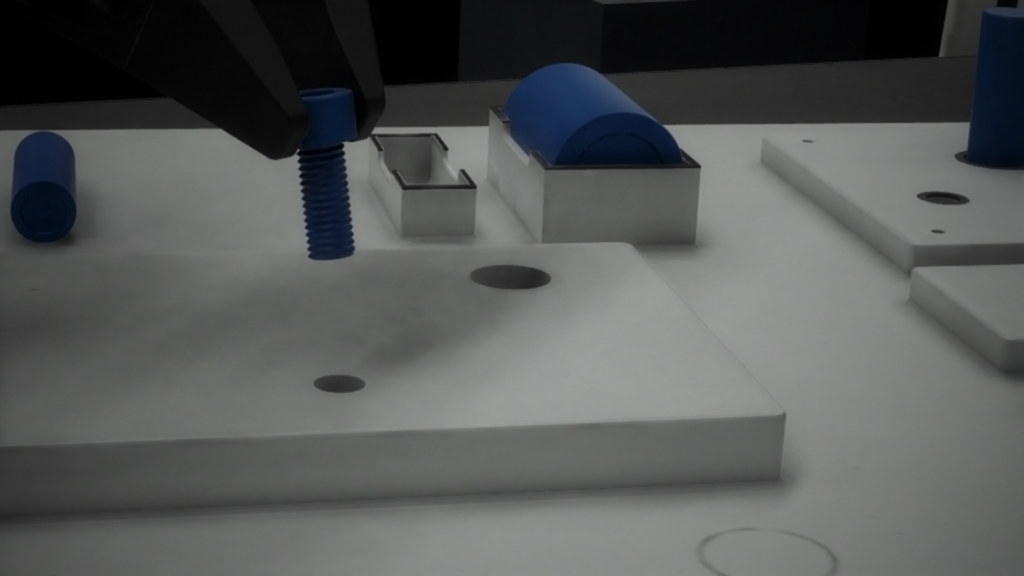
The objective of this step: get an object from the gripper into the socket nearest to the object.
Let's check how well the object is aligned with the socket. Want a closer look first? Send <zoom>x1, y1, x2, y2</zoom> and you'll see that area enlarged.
<zoom>130, 50, 550, 470</zoom>
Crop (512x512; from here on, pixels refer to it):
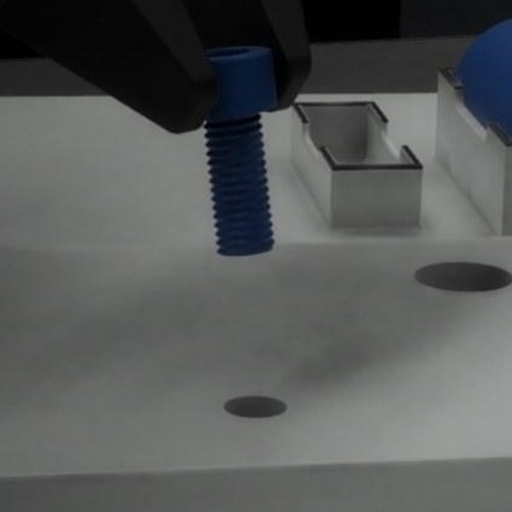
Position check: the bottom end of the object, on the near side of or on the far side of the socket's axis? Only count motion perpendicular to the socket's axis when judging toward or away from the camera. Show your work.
Leading end at (246, 250), socket at (255, 406)
Gap along the axis ≈ 22.2 mm
Pushed straight in, it lands at (243, 396)
Its miss has a component of 9.5 px to the far side
Scale that way ≈ 2.41 px/mm
Offset = 9.5 / 2.41 = 3.9 mm
Answer: Far side
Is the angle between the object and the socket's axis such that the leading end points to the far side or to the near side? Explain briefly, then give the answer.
Leading end at (246, 250)
20 mm back along its center line: (231, 112)
If it were straight, that would be at (248, 114)
The difference has a component of 2.7 px to the far side
At about 1.71 px/mm, that's 2.7 / 1.71 = 1.6 mm
Its top leans asin(1.6 / 20) = 5° that way, so its leading end points to the near side
Answer: Near side
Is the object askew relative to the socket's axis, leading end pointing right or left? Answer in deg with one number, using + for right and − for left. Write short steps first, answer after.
Leading end at (246, 250)
20 mm back along its center line: (231, 112)
If it were straight, that would be at (248, 114)
The difference has a component of 17.3 px left
At about 7.13 px/mm, that's 17.3 / 7.13 = 2.4 mm
Its top leans asin(2.4 / 20) = 7° that way, so its leading end points right
Answer: 7
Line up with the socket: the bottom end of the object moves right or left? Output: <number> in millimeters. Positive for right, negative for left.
1.8
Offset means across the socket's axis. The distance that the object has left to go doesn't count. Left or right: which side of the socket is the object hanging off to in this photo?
left
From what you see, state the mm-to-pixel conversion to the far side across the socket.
2.4
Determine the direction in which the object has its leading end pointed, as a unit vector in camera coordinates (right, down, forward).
[0.08, 0.97, 0.24]
